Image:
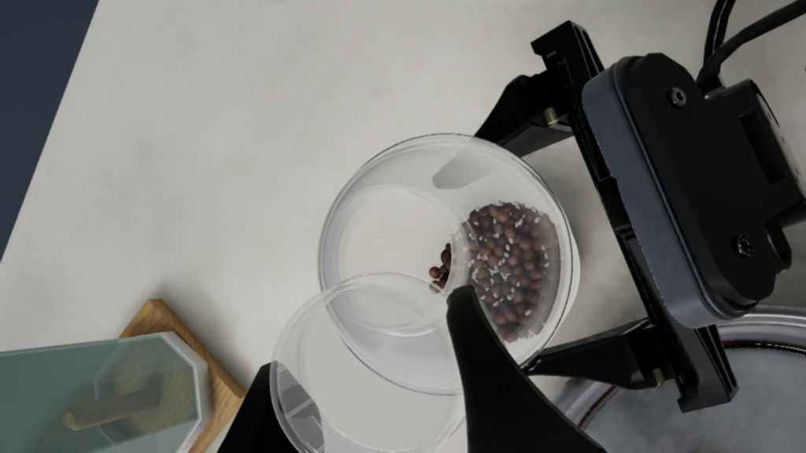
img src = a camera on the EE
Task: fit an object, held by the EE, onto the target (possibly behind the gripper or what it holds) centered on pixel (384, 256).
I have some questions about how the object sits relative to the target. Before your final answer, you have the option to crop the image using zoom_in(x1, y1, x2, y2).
zoom_in(190, 63, 580, 453)
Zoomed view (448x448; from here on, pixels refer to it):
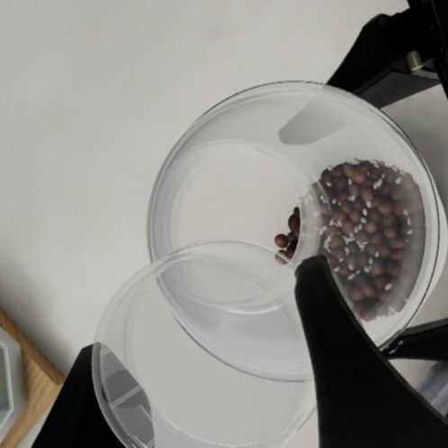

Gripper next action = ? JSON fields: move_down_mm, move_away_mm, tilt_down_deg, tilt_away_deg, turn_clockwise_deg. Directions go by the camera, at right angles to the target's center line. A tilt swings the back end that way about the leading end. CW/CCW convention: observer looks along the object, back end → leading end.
{"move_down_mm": -27.7, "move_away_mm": 3.4, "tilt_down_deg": -4, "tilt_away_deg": 5, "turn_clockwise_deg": 0}
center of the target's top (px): [224, 222]
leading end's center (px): [227, 345]
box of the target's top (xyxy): [147, 139, 305, 306]
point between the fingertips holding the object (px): [216, 332]
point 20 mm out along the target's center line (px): [192, 219]
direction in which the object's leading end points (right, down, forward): [0.22, 0.01, 0.98]
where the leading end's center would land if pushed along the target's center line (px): [249, 337]
